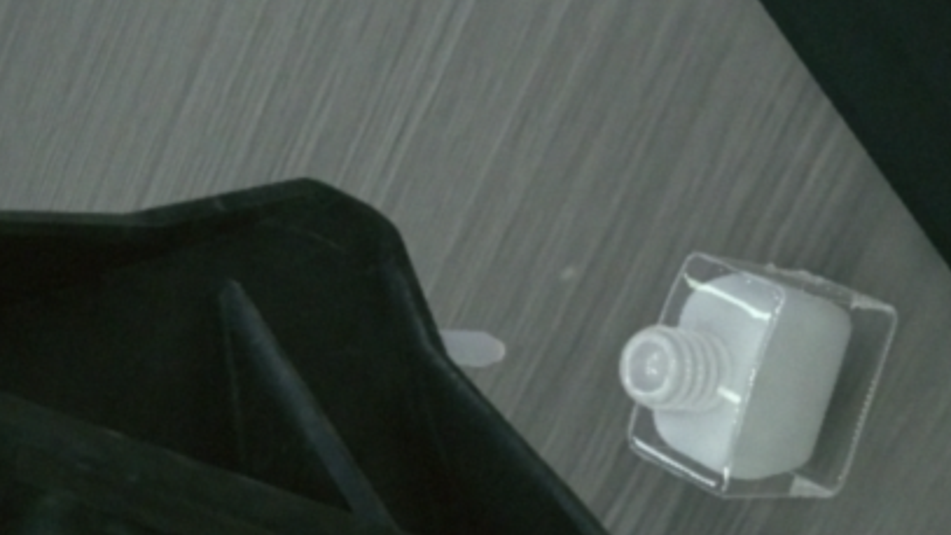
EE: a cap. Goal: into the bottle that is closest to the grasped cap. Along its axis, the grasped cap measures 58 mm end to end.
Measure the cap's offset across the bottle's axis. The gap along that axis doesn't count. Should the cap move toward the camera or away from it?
away

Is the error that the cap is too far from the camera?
No
